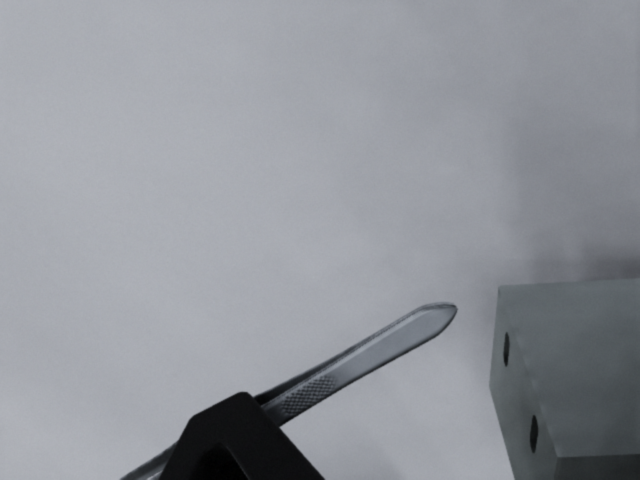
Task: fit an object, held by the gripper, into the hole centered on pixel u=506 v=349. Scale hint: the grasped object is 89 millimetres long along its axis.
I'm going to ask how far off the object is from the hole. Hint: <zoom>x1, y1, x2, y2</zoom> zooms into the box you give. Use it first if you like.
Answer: <zoom>320, 230, 550, 460</zoom>
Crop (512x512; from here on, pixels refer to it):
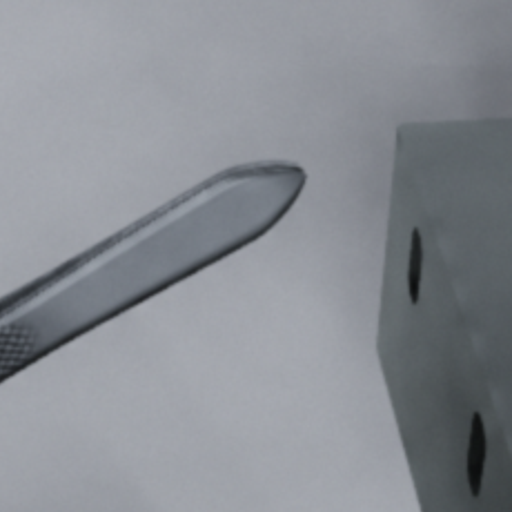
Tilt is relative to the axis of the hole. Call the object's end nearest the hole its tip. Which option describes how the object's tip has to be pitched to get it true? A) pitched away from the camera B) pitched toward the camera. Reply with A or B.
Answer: A
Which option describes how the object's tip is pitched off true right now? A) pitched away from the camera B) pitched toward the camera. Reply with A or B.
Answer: B
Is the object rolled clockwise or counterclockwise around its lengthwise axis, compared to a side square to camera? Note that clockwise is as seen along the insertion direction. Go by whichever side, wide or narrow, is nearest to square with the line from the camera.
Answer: clockwise
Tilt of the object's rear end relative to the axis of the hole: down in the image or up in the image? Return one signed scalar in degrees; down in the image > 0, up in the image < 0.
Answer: +26
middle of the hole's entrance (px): [415, 266]
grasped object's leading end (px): [302, 169]
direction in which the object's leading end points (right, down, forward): [0.86, -0.50, -0.05]
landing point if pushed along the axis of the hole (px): [406, 164]
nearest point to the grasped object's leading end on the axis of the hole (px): [309, 271]
